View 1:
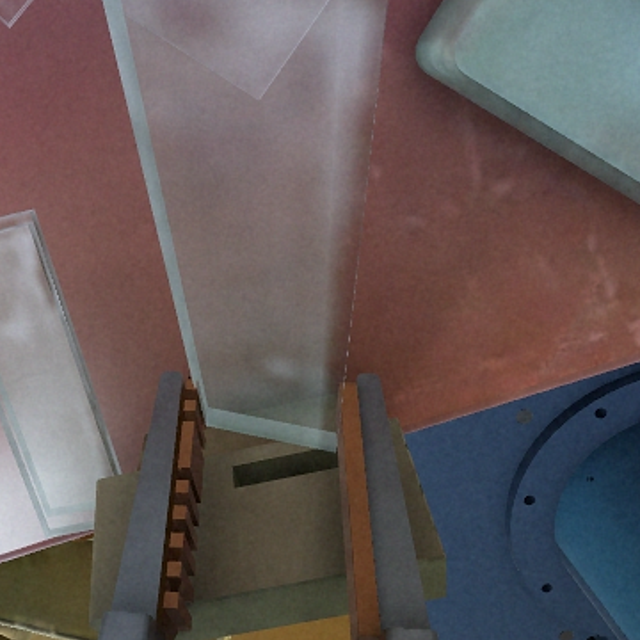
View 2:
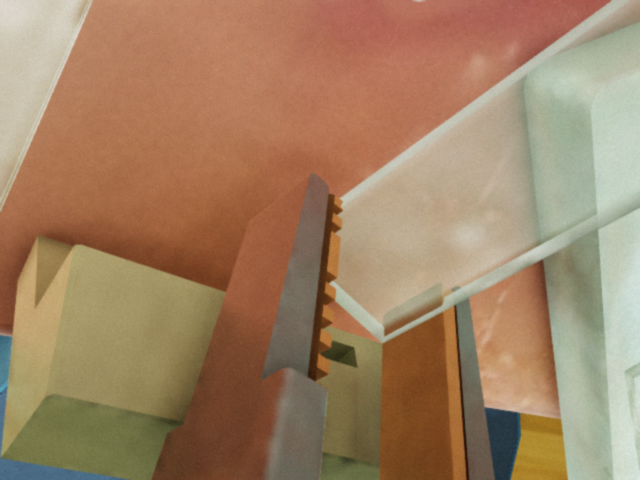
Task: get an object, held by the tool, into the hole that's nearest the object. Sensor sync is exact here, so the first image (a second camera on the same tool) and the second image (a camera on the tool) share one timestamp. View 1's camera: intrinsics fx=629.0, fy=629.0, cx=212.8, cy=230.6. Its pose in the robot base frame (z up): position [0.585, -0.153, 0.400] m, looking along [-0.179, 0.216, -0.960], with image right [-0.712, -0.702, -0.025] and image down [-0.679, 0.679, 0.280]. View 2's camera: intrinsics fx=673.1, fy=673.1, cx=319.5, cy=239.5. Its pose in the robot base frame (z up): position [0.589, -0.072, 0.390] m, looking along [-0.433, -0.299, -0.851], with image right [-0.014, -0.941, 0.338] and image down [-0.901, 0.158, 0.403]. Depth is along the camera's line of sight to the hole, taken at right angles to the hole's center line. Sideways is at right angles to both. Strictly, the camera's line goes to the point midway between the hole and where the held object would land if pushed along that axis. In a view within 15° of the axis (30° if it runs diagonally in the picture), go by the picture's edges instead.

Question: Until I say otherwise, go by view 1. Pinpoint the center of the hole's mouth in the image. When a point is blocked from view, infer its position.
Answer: (295, 464)
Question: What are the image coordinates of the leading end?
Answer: (269, 429)
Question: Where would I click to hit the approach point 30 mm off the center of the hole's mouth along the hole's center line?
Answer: (269, 382)
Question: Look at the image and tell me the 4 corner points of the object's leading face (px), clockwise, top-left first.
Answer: (208, 407), (338, 433), (336, 452), (203, 425)
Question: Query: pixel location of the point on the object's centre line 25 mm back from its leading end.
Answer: (264, 360)
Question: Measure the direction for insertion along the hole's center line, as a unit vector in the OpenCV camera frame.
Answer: [0.24, 0.72, 0.65]
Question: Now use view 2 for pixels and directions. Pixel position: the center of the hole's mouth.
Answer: (300, 340)
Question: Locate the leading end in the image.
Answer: (335, 291)
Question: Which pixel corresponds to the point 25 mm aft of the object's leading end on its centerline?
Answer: (446, 221)
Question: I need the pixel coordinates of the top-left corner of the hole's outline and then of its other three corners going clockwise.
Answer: (238, 310), (354, 347), (357, 368), (238, 332)
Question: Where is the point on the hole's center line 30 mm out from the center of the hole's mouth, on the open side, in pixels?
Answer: (400, 246)
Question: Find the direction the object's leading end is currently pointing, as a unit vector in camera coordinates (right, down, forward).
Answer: [-0.68, 0.48, 0.56]
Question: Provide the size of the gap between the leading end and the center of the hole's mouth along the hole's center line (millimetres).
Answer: 15
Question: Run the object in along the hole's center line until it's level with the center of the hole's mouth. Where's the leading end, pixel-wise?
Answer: (288, 336)
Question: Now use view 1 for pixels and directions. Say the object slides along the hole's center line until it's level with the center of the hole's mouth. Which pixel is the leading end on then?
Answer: (282, 467)
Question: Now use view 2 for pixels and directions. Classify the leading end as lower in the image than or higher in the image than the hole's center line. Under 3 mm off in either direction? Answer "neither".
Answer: neither
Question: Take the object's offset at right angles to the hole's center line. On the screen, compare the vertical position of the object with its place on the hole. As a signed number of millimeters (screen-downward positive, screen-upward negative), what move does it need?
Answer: +2 mm
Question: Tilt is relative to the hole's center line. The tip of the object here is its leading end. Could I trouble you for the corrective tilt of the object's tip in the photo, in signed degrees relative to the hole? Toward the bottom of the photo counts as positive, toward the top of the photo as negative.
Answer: +9.4°
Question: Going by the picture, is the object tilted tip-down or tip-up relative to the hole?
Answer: tip-up
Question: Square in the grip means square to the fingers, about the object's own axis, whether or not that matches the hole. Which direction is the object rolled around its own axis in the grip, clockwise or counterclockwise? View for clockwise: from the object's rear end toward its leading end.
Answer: clockwise
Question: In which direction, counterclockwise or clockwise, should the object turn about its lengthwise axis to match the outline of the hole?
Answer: counterclockwise
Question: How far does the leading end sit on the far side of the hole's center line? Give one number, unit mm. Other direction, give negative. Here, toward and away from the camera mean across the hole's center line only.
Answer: -2
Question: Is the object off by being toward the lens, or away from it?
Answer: Toward the lens, 2 mm.
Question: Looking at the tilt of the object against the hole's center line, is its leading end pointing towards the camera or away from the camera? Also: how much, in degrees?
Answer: 0.6 deg towards
